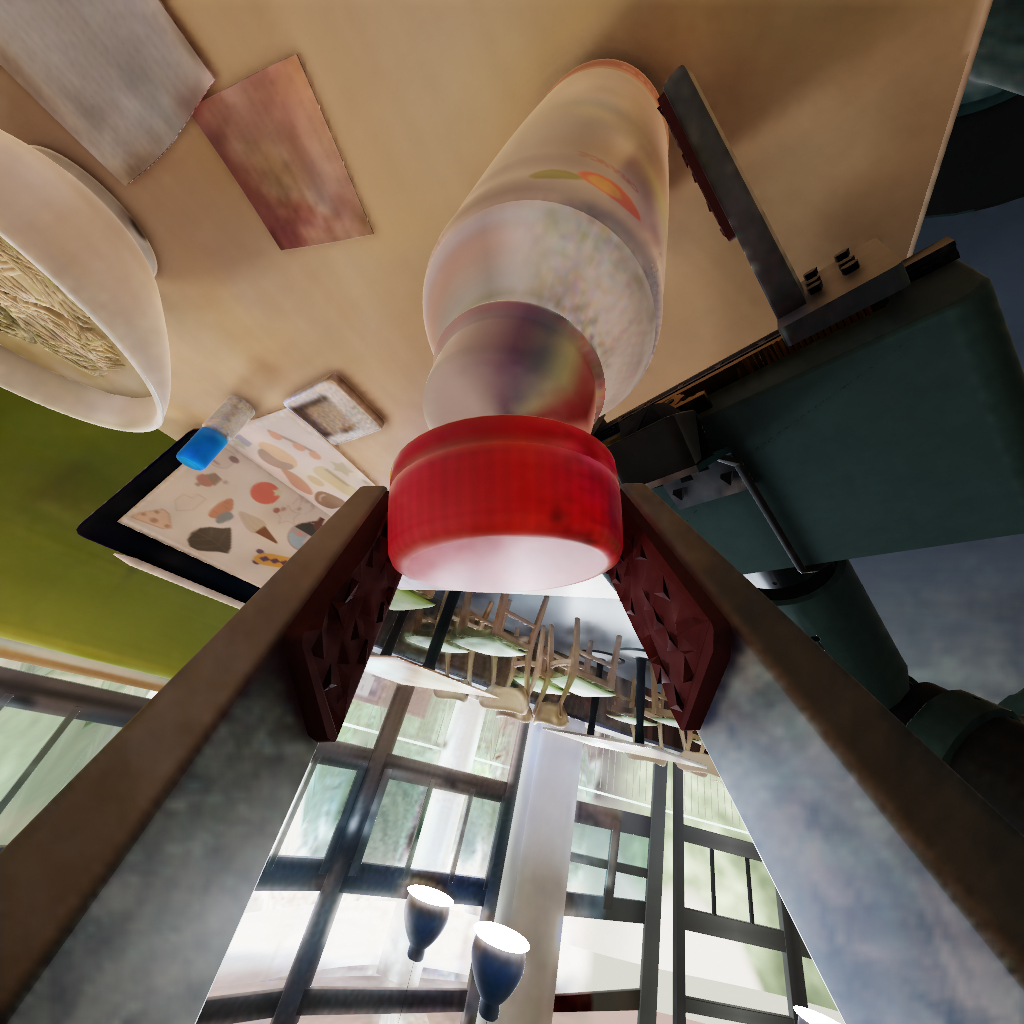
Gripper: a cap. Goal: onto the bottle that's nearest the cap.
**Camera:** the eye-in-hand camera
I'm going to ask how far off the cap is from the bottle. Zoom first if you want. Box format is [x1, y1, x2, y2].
[310, 280, 700, 670]
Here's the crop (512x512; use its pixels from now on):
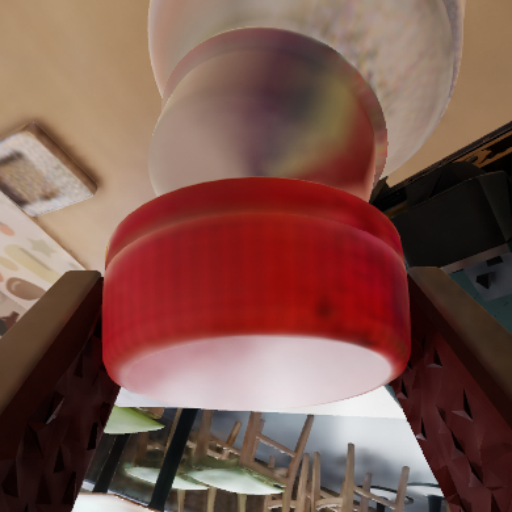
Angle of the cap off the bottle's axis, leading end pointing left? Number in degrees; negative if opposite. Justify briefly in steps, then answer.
Leading end at (255, 266)
10 mm back along its center line: (257, 330)
If it were straight, that would be at (237, 324)
The difference has a component of 20.7 px right
At about 7.36 px/mm, that's 20.7 / 7.36 = 2.8 mm
Its rear end leans asin(2.8 / 10) = 16° that way, so its leading end points left
Answer: 16
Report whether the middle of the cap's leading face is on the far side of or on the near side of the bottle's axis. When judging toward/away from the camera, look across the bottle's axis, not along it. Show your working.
Leading end at (255, 266), bottle at (253, 196)
Gap along the axis ≈ 13.7 mm
Pushed straight on, it lands at (276, 199)
Its miss has a component of 3.8 px to the near side
Scale that way ≈ 4.38 px/mm
Offset = 3.8 / 4.38 = 0.9 mm
Answer: near side
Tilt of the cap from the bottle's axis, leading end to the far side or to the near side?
near side
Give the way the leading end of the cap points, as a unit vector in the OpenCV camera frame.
[-0.03, -0.91, 0.41]
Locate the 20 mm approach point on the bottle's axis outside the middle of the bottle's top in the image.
(219, 296)
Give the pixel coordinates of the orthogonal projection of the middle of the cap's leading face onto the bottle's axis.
(231, 261)
